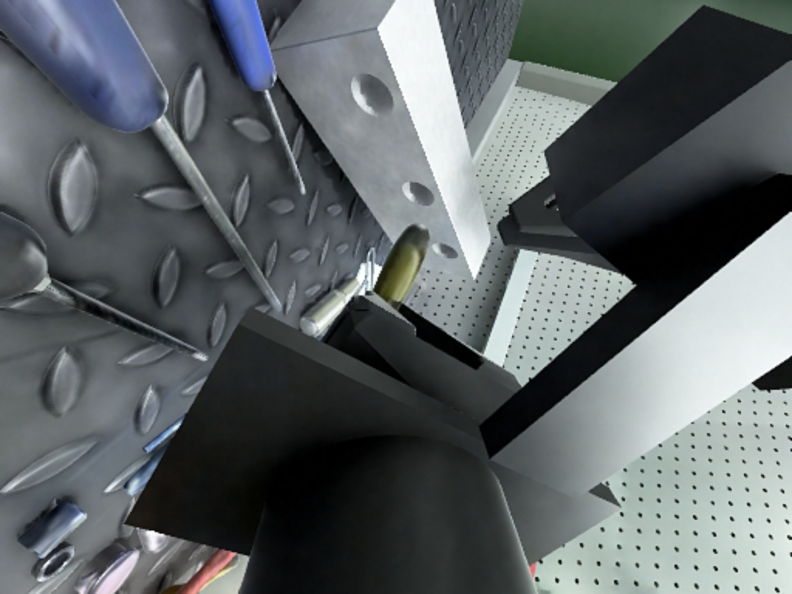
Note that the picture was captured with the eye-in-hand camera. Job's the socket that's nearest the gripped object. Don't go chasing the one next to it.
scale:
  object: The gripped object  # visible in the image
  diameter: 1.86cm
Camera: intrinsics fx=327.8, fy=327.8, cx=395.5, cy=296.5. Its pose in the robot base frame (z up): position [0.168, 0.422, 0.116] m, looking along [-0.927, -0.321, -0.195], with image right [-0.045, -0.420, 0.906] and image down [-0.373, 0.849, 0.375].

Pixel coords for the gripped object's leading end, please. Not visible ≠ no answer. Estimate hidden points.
[420, 228]
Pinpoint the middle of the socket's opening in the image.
[418, 194]
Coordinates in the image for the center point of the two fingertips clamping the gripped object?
[380, 307]
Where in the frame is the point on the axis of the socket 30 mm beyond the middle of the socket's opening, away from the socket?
[395, 238]
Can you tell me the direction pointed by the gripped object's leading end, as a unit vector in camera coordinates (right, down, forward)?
[0.41, -0.87, 0.29]
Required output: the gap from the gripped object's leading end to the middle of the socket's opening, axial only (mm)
17 mm
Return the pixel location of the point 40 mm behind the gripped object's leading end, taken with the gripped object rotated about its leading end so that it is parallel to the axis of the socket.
[390, 290]
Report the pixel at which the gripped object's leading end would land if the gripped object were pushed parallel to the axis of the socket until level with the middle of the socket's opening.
[432, 204]
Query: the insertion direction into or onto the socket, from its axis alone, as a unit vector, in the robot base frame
[0.06, -1.00, 0.00]
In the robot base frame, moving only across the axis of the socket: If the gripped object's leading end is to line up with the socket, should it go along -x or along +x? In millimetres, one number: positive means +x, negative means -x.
5
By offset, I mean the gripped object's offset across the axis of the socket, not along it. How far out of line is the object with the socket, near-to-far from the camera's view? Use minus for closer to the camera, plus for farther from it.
+3 mm
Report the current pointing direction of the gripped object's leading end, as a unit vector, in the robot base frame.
[0.03, -1.00, -0.01]
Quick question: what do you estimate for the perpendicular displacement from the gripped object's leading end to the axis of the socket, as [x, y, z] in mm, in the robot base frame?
[5.2, 0.3, -8.6]
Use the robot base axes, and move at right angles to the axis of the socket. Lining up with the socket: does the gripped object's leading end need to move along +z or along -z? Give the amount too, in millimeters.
-z, 9 mm
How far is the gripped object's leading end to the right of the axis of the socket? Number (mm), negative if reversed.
10
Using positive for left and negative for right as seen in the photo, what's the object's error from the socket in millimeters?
-10 mm
